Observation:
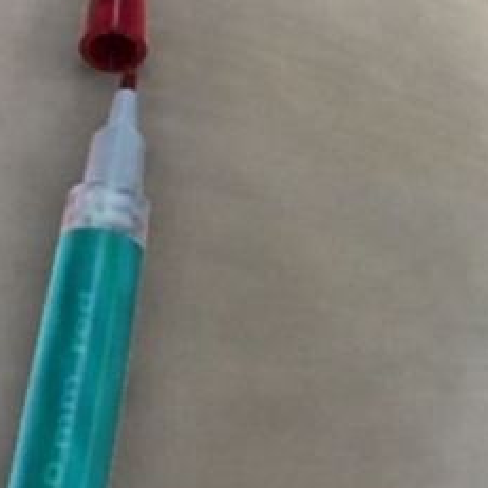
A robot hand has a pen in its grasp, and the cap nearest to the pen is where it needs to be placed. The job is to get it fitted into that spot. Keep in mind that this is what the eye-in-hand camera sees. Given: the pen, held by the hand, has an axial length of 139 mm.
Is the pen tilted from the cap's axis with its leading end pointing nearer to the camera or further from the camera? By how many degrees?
1 degree further

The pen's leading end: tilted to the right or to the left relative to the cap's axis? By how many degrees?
5 degrees right

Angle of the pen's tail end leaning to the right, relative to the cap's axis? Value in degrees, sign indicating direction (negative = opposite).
-5

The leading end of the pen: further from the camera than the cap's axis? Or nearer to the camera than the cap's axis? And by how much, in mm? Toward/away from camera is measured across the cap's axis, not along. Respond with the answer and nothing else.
0.0 mm

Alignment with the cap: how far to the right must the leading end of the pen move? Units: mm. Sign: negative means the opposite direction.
-4.5

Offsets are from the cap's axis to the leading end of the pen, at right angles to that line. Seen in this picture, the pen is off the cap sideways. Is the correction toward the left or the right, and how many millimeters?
Toward the left, 4.5 mm

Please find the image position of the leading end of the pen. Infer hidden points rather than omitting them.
(130, 73)

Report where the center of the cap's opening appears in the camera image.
(112, 51)

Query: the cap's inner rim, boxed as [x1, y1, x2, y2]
[87, 33, 138, 68]

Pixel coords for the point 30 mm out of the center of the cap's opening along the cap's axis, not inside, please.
(104, 155)

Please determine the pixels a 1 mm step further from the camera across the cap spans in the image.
2.8

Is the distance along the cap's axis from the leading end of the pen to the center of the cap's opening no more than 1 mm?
No

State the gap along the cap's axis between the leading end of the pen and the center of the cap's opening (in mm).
6.8

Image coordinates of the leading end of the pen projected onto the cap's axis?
(111, 72)

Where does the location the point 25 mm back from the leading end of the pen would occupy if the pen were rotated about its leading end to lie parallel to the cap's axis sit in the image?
(125, 165)

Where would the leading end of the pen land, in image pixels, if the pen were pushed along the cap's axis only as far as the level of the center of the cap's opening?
(131, 52)

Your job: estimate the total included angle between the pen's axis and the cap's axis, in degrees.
5
